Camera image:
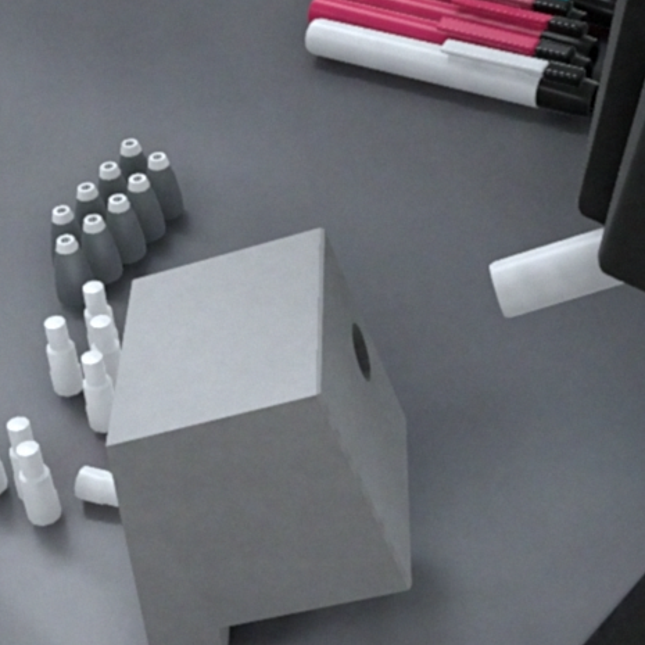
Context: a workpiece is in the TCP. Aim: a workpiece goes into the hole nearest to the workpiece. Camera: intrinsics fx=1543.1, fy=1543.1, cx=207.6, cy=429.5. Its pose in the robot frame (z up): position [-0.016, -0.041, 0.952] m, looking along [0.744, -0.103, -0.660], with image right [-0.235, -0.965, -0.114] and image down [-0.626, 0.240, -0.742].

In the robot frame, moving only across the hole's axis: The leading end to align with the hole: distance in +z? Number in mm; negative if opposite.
0.9
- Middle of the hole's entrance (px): (361, 352)
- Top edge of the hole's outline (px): (353, 322)

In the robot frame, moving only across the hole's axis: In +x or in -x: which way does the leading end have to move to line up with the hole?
-x
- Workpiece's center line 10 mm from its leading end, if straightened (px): (557, 275)
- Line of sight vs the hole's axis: 78°
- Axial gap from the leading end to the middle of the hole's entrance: 23.2 mm
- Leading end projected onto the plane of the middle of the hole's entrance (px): (363, 325)

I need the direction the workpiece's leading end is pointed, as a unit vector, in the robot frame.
[0.24, 0.93, -0.27]
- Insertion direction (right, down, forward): [-0.92, 0.22, 0.31]
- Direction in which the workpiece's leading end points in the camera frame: [-0.92, 0.27, 0.27]

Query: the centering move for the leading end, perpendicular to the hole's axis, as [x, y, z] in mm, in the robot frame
[-7.7, 2.8, 0.9]
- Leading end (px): (497, 291)
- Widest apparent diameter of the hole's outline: 61 px
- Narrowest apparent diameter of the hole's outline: 13 px

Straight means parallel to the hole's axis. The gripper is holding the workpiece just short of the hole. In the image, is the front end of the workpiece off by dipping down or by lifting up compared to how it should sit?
down

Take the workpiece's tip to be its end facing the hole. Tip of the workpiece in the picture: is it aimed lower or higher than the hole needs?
lower
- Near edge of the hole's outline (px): (355, 353)

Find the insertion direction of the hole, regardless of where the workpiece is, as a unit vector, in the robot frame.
[0.31, 0.91, -0.26]

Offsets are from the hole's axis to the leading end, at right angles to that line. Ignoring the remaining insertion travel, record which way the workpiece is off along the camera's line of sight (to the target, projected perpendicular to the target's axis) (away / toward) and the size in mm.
Away, 7.1 mm

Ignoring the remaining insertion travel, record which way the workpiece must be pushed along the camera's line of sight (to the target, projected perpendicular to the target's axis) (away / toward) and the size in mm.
Toward, 7.1 mm

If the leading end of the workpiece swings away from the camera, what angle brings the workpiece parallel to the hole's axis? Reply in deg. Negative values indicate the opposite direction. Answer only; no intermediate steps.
3
